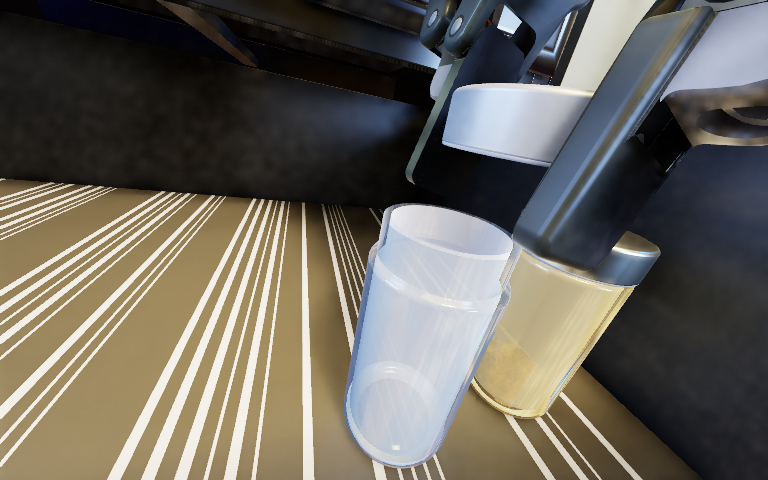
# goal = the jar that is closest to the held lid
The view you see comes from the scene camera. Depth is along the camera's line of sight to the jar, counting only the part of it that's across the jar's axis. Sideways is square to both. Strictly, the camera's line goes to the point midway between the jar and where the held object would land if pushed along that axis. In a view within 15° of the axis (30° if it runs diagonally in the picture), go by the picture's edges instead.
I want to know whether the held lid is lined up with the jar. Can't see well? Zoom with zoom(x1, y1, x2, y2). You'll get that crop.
zoom(270, 0, 710, 440)
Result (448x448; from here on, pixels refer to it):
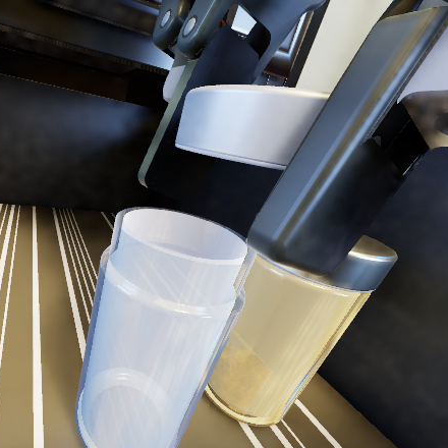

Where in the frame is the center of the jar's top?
(172, 264)

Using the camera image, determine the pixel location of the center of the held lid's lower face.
(259, 160)

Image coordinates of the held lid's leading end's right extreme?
(362, 179)

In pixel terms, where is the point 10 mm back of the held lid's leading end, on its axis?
(275, 118)

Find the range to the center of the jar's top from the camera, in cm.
8.1 cm

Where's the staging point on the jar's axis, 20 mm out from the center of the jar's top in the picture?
(192, 200)

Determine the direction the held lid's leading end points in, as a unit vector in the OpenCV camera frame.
[-0.15, 0.90, 0.42]

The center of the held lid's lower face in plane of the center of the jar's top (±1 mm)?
no

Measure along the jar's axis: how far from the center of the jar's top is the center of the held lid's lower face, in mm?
32.8 mm

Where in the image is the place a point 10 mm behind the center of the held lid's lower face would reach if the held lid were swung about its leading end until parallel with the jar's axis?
(276, 118)

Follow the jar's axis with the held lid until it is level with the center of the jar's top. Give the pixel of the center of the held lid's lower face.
(217, 269)

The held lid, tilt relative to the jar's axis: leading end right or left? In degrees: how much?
1° right

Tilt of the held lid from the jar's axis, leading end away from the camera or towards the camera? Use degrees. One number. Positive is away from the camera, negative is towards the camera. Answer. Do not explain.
1

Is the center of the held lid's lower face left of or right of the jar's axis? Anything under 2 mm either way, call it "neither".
right

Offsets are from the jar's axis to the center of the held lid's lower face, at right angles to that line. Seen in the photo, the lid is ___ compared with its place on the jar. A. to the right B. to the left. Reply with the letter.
A

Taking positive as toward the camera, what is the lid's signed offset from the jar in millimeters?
-7.2 mm

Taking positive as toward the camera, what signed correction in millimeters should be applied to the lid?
+7.2 mm
